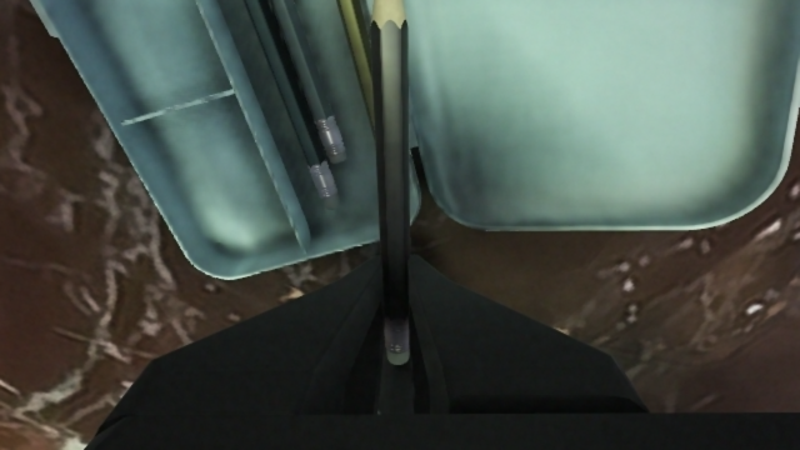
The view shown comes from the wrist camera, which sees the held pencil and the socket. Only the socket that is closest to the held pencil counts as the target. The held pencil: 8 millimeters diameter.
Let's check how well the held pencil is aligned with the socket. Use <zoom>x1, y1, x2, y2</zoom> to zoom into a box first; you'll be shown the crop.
<zoom>330, 250, 490, 410</zoom>
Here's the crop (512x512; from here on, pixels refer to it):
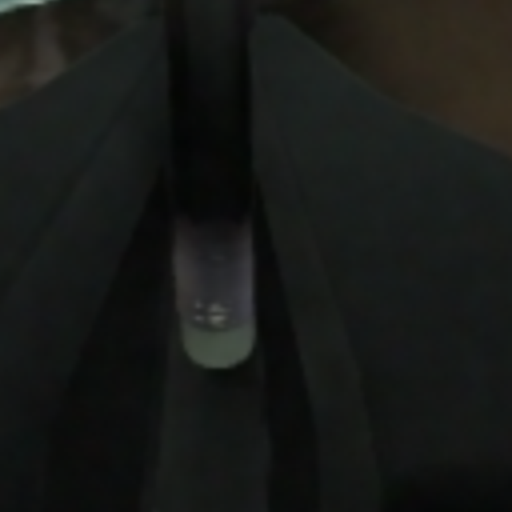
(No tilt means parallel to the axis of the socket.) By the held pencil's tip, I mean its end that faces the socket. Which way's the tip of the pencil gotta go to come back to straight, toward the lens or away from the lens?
Toward
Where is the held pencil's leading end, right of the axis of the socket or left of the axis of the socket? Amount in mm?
Left, 2 mm
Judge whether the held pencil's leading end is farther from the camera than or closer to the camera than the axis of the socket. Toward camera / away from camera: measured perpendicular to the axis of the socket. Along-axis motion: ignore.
Closer
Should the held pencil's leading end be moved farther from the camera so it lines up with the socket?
Yes
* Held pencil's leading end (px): (218, 345)
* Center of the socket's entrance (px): (242, 347)
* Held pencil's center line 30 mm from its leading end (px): (211, 90)
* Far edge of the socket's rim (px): (231, 311)
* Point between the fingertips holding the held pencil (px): (212, 76)
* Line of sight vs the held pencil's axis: 45°
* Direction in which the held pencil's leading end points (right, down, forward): [0.02, 0.89, 0.45]
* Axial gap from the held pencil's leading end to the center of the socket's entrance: 3 mm
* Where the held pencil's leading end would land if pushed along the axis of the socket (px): (225, 369)
